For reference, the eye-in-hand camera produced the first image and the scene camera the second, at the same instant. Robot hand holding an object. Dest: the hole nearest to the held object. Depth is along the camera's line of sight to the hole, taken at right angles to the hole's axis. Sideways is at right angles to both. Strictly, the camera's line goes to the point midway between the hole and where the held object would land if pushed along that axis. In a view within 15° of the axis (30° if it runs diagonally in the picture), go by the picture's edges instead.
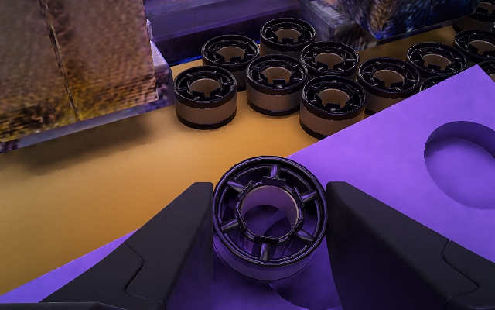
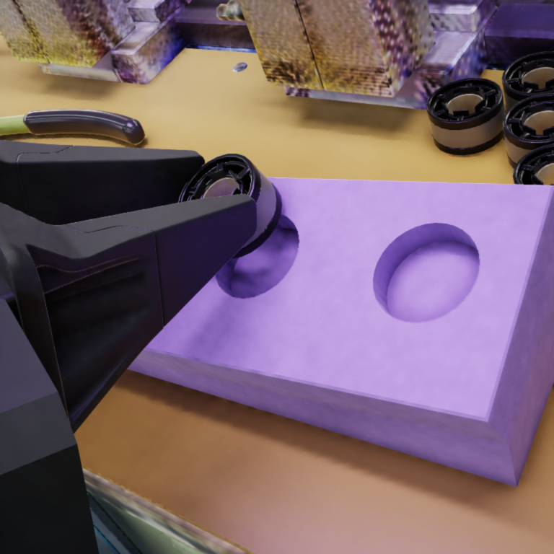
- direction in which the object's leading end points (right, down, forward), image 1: [-0.05, 0.47, 0.88]
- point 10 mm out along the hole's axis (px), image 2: (236, 236)
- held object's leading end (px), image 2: (243, 218)
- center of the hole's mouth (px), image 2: (255, 254)
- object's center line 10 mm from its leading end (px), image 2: (223, 200)
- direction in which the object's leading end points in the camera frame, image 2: [0.52, 0.45, 0.72]
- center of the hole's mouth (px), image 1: (314, 252)
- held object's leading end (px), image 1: (265, 230)
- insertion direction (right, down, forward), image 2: [0.50, 0.46, 0.73]

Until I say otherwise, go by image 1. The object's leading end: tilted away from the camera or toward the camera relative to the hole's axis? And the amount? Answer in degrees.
1.5° away
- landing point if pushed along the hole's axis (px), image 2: (246, 221)
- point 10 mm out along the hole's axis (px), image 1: (322, 237)
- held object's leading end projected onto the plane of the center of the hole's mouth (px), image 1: (264, 232)
